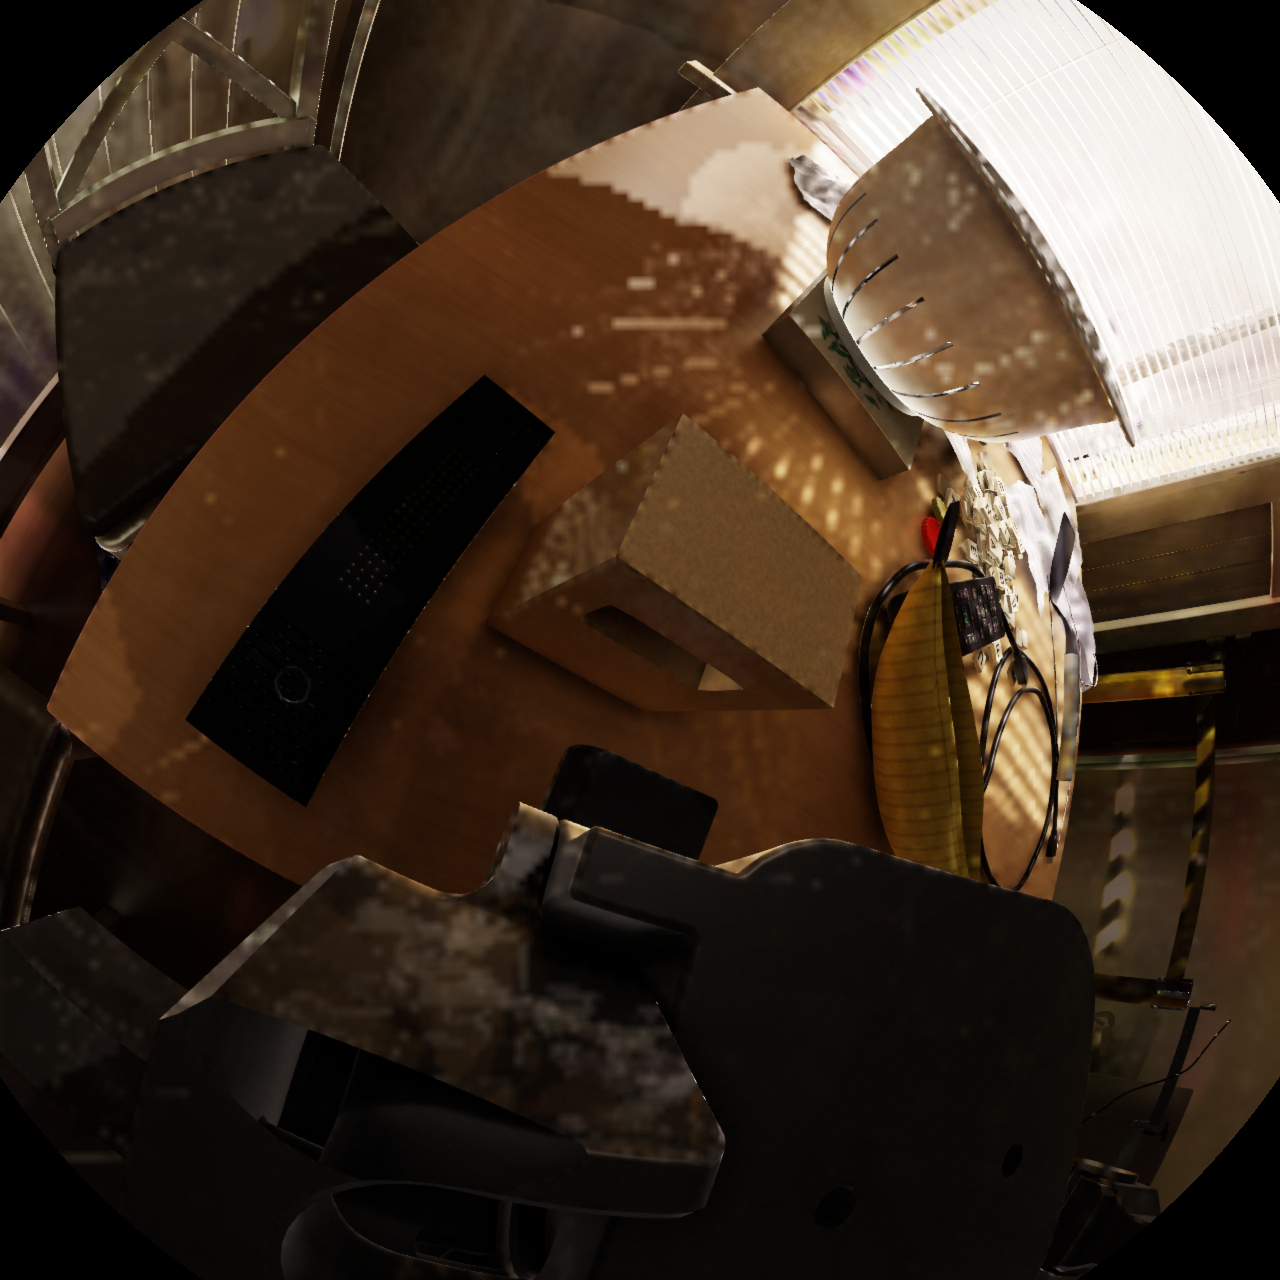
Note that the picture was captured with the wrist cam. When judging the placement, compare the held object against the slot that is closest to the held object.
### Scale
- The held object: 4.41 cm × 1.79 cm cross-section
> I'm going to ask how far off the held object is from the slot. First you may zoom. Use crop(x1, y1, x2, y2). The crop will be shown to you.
crop(440, 550, 800, 910)
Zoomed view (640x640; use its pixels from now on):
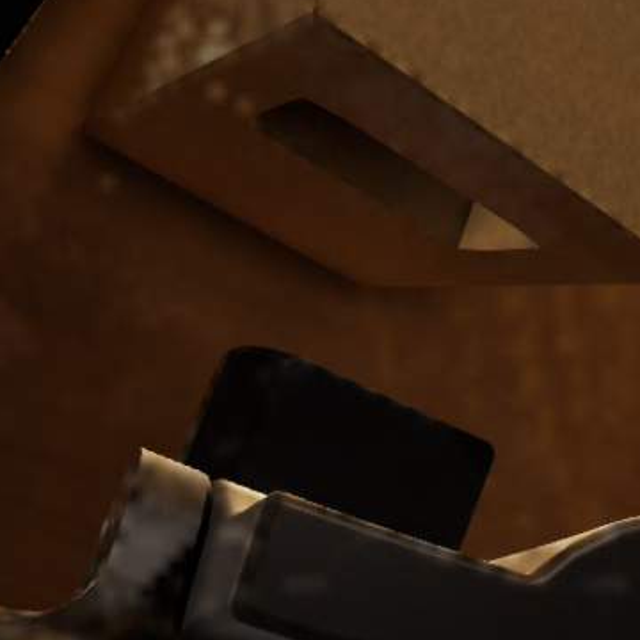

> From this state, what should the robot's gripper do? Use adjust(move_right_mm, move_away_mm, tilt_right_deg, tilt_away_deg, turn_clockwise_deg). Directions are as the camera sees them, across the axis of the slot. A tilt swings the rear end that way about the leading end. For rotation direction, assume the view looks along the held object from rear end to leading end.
adjust(-7.5, 0.6, 1, -3, -7)
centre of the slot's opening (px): x=394, y=184
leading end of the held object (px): x=368, y=393
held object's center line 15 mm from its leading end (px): x=331, y=488
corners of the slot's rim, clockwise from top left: x=238, y=119, x=307, y=95, x=546, y=247, x=461, y=252
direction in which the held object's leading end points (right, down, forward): [0.36, -0.89, 0.29]
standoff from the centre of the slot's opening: 32 mm
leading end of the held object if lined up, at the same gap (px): x=321, y=376
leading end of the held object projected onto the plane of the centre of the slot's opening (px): x=440, y=199
